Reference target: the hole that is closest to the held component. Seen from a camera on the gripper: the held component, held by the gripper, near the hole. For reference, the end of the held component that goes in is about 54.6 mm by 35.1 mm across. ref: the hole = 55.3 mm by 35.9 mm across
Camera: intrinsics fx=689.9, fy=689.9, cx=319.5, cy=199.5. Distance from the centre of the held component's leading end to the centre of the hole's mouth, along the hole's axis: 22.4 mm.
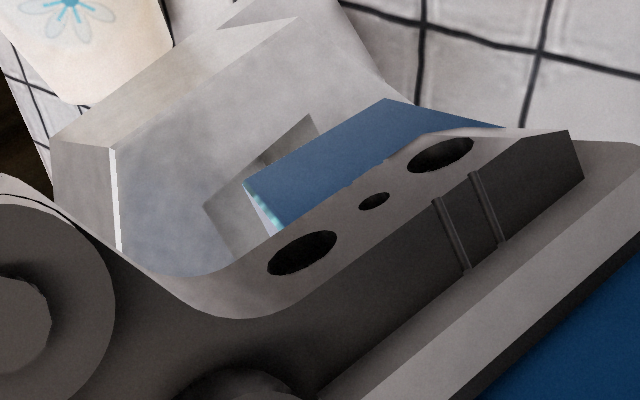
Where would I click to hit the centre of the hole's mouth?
(307, 245)
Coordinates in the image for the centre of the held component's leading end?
(362, 243)
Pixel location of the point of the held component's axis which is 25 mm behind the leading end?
(404, 281)
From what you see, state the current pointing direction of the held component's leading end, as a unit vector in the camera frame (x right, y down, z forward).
[-0.26, -0.23, 0.94]
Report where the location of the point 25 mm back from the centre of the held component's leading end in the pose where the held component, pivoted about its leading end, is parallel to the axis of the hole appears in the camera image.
(446, 263)
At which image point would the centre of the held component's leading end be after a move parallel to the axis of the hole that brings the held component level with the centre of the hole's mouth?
(303, 228)
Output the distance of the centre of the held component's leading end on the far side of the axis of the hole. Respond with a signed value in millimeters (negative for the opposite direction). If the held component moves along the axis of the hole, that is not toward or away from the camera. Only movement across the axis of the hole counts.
-2.5
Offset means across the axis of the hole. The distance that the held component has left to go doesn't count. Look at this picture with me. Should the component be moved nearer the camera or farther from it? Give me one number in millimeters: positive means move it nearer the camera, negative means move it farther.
-2.5 mm
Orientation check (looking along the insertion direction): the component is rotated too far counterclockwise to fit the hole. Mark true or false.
False
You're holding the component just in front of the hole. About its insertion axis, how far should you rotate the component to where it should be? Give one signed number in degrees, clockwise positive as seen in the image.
-3°
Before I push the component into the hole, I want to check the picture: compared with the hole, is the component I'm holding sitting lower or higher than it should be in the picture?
higher
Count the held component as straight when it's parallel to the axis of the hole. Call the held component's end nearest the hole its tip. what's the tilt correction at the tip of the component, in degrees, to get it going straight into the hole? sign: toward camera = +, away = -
+19°
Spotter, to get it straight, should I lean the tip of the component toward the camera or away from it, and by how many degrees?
Toward the camera, 19°
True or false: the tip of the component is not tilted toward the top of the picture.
False
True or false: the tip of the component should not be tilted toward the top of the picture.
True
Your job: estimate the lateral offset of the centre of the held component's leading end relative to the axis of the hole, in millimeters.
4.7 mm
